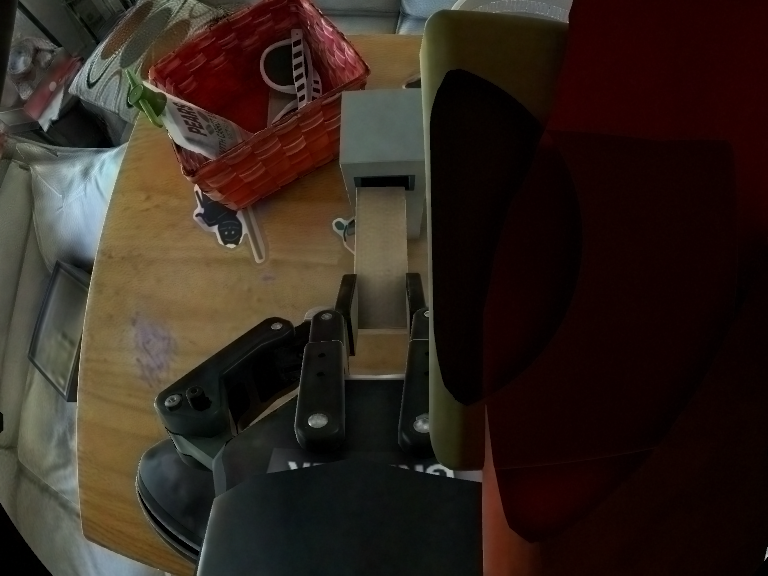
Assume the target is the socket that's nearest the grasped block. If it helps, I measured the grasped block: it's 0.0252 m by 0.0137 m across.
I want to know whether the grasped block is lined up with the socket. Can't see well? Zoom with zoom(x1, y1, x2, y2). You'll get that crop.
zoom(300, 150, 530, 380)
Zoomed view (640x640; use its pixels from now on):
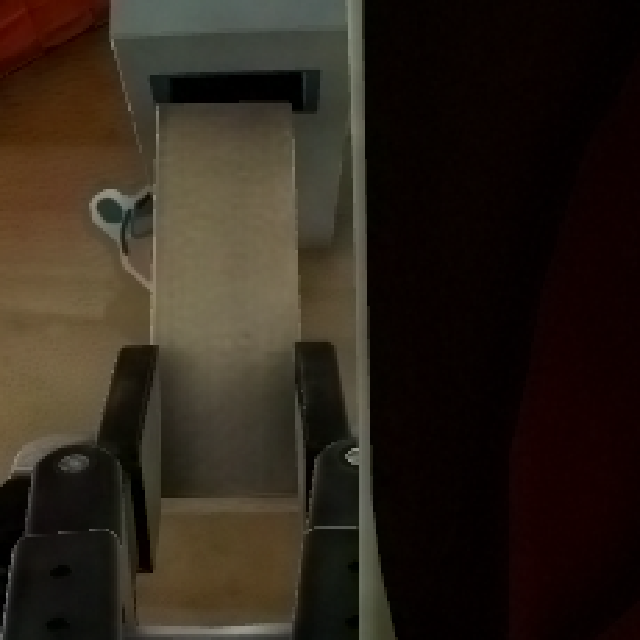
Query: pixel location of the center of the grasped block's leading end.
[225, 120]
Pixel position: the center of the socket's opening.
[236, 94]
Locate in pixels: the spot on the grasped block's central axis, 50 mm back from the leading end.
[226, 368]
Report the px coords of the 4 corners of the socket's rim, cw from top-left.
[163, 78], [306, 72], [304, 109], [170, 115]
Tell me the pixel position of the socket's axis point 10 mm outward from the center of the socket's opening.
[237, 141]
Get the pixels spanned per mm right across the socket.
5.4
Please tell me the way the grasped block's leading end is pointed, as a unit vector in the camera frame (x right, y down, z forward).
[-0.01, -0.95, 0.30]
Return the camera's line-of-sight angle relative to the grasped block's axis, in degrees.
58°
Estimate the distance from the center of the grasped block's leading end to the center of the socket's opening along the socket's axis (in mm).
2.3 mm
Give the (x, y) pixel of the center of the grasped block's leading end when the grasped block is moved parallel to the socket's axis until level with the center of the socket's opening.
[224, 109]
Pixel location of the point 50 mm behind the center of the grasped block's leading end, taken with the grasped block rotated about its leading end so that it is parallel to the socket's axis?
[231, 374]
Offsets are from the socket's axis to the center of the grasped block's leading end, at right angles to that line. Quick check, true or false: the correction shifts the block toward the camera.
True
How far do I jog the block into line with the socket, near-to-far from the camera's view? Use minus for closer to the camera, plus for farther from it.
-6.1 mm
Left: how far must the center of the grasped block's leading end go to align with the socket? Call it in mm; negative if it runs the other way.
-2.3
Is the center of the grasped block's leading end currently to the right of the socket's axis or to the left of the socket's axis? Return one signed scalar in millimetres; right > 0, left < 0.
-2.3
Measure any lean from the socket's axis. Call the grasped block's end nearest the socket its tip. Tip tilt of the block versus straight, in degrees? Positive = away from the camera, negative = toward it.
+4°
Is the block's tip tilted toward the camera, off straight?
No.
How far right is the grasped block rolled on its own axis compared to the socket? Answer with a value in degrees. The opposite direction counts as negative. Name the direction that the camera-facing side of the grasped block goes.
2
